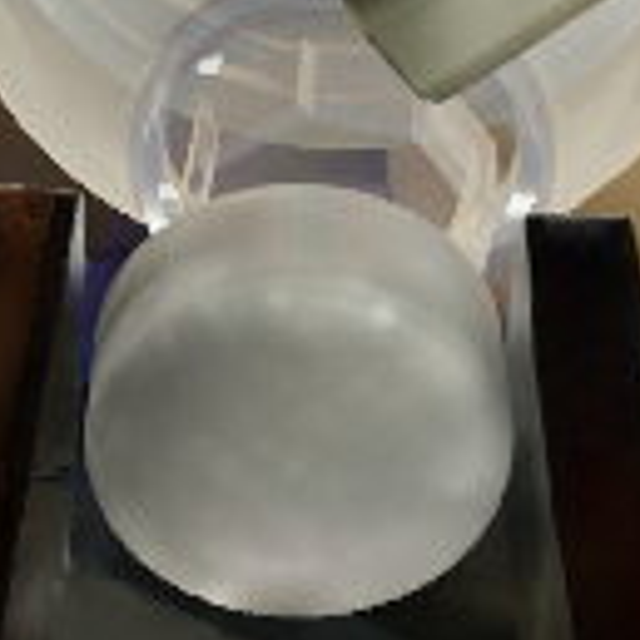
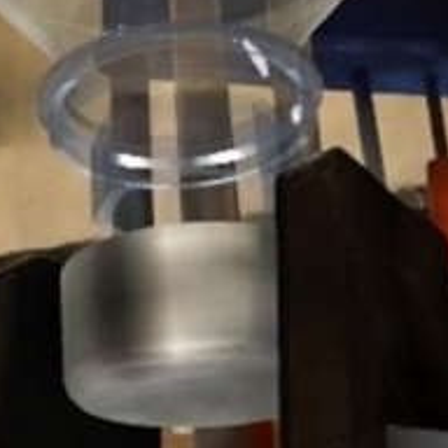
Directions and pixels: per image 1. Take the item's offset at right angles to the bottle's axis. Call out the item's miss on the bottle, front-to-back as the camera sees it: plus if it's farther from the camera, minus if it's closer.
+3.6 mm
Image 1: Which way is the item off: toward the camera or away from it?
Away from the camera, 3.6 mm.
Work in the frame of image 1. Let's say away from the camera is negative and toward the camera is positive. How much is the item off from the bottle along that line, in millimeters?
-3.6 mm
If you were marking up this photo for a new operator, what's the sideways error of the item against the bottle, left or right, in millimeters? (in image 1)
Left, 1.9 mm
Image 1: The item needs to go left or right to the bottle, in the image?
Right
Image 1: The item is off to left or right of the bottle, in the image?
Left
